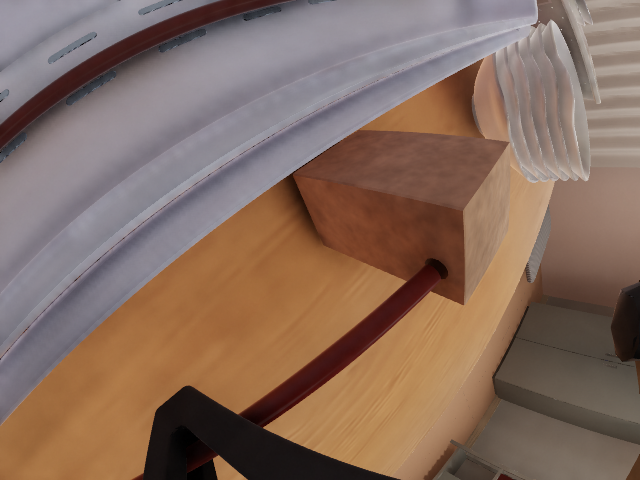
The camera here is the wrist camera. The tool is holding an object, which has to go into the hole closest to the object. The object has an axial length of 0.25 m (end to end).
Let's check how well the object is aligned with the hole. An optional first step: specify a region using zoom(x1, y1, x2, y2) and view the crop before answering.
zoom(340, 230, 470, 360)
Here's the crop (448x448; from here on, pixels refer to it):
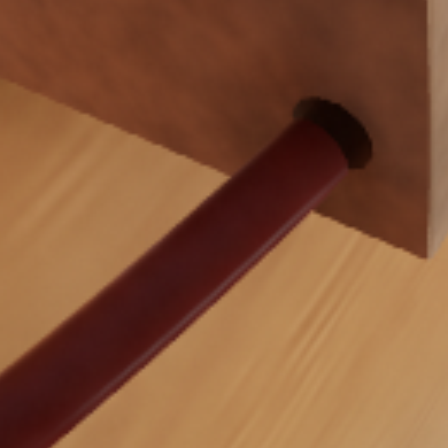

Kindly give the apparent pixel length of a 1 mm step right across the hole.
11.9

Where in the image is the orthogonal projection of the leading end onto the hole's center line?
(317, 153)

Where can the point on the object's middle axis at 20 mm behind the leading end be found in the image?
(141, 312)

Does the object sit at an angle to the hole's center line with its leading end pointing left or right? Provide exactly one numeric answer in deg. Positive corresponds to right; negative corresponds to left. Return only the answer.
7.7

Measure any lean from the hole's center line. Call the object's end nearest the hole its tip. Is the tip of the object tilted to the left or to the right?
The tip is tilted to the right.

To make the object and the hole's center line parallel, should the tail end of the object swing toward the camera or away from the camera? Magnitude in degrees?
toward, 4.9°

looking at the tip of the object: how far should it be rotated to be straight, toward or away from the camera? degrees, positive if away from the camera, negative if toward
+4.9°

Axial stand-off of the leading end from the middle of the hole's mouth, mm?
2.4 mm

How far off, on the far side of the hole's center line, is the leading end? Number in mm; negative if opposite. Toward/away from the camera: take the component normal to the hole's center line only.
-0.4

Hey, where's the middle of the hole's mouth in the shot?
(331, 134)

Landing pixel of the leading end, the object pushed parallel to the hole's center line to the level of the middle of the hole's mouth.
(332, 131)
